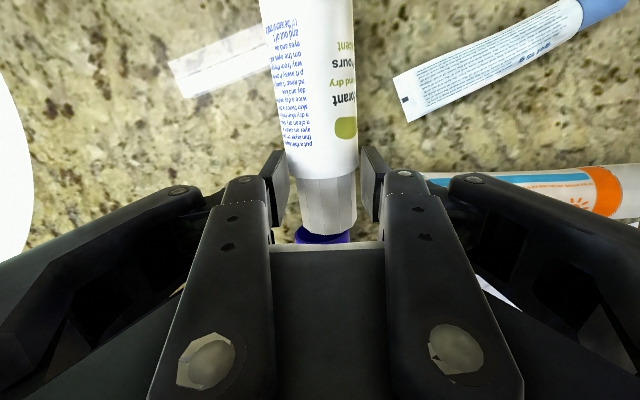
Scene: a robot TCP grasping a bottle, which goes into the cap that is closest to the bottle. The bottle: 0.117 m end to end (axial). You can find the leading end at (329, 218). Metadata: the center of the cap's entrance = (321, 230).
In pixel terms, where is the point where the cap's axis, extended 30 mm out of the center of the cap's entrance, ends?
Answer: (316, 187)
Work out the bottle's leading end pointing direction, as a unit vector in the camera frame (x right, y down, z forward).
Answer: [0.11, 0.88, 0.47]
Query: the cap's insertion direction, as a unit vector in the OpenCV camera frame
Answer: [0.12, 0.94, 0.33]
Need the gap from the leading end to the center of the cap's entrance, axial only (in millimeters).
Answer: 14.1
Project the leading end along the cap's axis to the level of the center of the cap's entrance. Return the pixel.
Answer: (331, 239)
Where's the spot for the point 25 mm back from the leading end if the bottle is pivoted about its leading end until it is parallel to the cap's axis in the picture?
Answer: (324, 178)
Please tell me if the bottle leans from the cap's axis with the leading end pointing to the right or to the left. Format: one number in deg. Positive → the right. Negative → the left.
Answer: 0
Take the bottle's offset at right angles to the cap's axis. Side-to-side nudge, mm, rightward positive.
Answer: -5.7 mm
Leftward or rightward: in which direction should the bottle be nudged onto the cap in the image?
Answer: Leftward
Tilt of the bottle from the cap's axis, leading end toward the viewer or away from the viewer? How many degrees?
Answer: 9° away
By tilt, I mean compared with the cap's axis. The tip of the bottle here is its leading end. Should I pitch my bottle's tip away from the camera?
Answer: No.
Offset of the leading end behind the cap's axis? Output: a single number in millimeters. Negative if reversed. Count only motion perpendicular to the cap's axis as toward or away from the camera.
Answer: -14.5
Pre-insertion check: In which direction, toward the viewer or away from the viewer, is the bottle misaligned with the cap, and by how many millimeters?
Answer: Toward the viewer, 14.5 mm
